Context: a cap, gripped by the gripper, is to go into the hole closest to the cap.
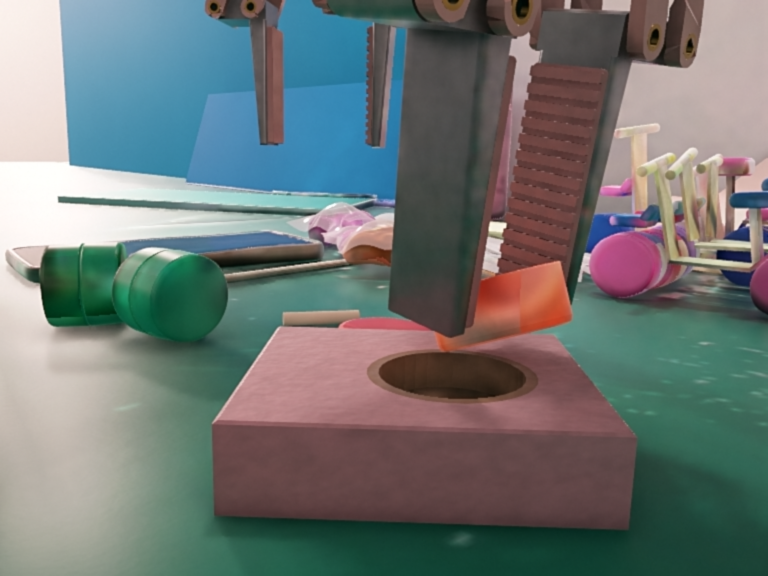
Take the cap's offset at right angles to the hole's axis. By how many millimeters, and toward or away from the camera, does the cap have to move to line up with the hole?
8.1 mm toward the camera.

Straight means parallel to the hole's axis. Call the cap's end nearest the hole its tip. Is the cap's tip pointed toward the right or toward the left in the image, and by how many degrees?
Toward the right, 17°

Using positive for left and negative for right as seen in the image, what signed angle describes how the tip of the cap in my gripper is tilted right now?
-17°

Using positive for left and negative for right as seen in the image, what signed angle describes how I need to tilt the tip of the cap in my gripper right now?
17°

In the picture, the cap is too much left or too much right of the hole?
Too much right

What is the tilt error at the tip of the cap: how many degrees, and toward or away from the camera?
15° toward the camera

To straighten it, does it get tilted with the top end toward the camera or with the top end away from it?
Top toward
